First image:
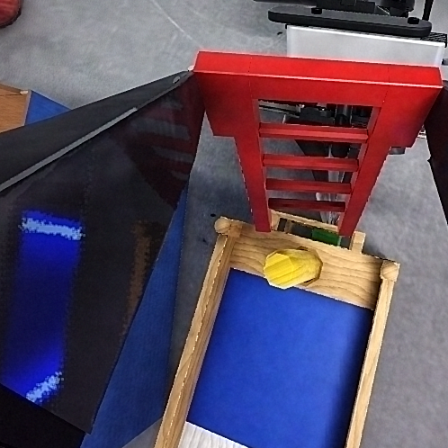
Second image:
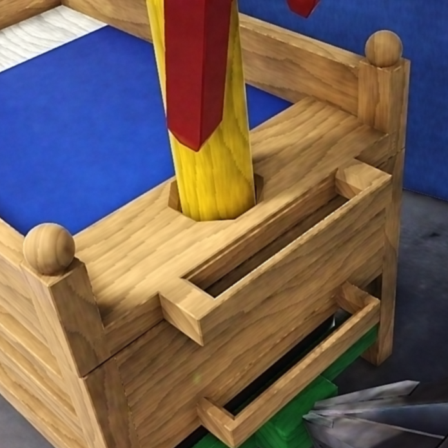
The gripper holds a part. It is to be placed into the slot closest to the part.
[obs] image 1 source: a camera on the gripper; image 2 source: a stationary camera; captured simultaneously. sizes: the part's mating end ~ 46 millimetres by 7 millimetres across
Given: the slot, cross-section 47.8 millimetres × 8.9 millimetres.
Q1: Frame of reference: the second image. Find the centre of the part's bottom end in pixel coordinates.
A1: [251, 71]
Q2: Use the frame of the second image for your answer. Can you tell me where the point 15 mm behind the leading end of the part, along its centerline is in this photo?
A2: [259, 9]
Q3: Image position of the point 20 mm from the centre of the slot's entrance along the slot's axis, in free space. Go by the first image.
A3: [305, 229]
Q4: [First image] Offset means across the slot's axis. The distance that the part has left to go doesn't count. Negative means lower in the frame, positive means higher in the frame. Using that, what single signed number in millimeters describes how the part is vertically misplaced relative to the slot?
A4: -2 mm
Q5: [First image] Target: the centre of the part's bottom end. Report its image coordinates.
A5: [304, 231]
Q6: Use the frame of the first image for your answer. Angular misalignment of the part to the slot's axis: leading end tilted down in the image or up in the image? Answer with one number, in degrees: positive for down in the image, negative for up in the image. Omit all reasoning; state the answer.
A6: 18
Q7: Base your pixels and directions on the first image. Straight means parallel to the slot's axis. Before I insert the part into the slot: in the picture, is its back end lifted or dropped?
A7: Lifted
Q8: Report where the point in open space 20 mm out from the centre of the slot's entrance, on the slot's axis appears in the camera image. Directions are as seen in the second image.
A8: [276, 150]
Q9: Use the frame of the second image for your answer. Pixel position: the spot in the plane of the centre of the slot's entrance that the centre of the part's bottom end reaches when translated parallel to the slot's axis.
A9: [265, 231]
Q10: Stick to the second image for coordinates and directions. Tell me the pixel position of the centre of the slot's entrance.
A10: [281, 227]
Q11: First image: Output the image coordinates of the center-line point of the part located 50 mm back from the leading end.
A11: [309, 179]
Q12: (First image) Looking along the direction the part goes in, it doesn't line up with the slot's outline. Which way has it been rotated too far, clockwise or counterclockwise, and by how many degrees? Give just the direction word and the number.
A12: counterclockwise 14
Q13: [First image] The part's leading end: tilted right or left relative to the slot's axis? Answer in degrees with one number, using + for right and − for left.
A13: -13
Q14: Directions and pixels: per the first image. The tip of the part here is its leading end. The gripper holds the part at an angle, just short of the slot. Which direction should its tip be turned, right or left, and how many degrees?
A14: Right, 13 degrees
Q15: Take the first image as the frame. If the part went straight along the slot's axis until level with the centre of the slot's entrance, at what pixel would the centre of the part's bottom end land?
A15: [316, 235]
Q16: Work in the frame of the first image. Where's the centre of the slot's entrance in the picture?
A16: [312, 231]
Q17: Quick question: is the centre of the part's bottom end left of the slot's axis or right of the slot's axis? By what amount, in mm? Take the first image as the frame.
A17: Right, 3 mm
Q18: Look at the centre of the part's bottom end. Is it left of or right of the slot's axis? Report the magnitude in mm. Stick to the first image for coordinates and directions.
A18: Right, 3 mm
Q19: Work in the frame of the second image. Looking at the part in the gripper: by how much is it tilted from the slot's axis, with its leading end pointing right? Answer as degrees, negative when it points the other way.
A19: -8
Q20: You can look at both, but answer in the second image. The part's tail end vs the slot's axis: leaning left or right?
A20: Right
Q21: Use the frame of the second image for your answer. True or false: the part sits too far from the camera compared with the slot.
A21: False
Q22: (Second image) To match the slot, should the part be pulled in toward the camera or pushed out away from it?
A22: Pushed out
